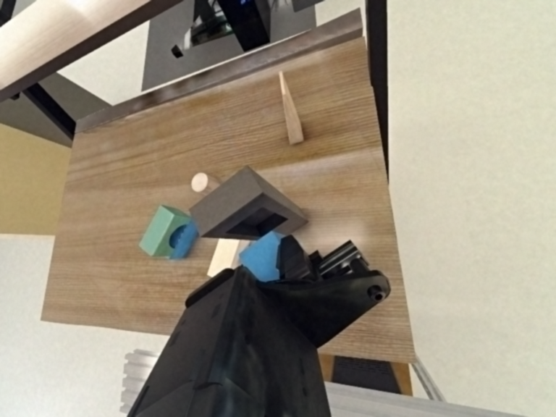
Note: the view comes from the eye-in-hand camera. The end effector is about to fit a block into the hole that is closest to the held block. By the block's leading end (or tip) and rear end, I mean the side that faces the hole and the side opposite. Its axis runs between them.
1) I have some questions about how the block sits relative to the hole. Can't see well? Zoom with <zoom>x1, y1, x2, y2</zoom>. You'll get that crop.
<zoom>200, 170, 320, 290</zoom>
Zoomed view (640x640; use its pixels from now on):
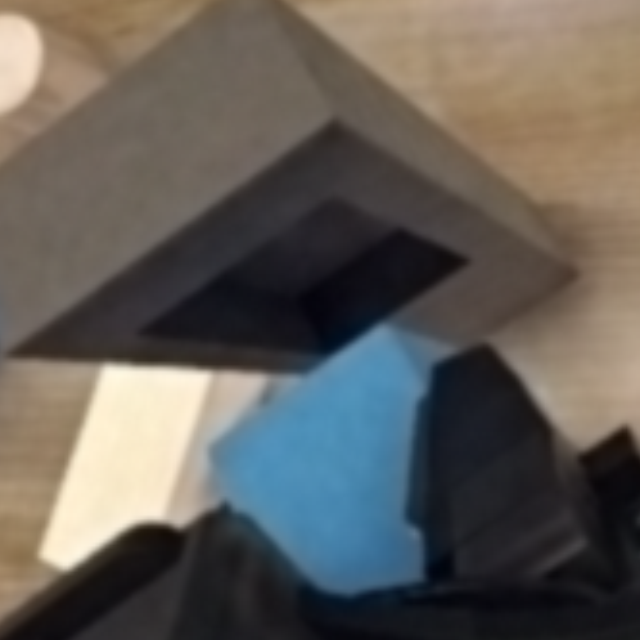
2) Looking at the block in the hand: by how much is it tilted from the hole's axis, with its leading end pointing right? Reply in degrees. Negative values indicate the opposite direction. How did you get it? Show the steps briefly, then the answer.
Leading end at [386, 402]
10 mm back along its center line: [418, 460]
If it were straight, that would be at [419, 461]
The difference has a component of 0.3 px left
At about 6.86 px/mm, that's 0.3 / 6.86 = 0.0 mm
Its rear end leans asin(0.0 / 10) = 0° that way
Answer: 0
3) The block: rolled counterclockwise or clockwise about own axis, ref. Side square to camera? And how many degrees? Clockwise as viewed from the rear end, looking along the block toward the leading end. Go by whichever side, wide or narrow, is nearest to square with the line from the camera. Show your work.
Across its leading end, its midline runs from [309, 454] to [466, 347]
Square to the camera, that would run from [299, 451] to [471, 353]
So it's rolled about 18° counterclockwise
Answer: 18° counterclockwise
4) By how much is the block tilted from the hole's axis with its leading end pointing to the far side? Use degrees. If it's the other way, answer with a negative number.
5
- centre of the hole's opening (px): [330, 291]
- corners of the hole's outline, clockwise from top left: [132, 335], [331, 195], [473, 260], [330, 356]
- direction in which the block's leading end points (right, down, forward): [-0.48, -0.78, 0.40]
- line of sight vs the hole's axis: 73°
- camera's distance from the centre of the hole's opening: 16.7 cm
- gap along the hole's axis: 19.4 mm
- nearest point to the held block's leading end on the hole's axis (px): [390, 399]
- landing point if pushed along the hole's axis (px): [327, 293]
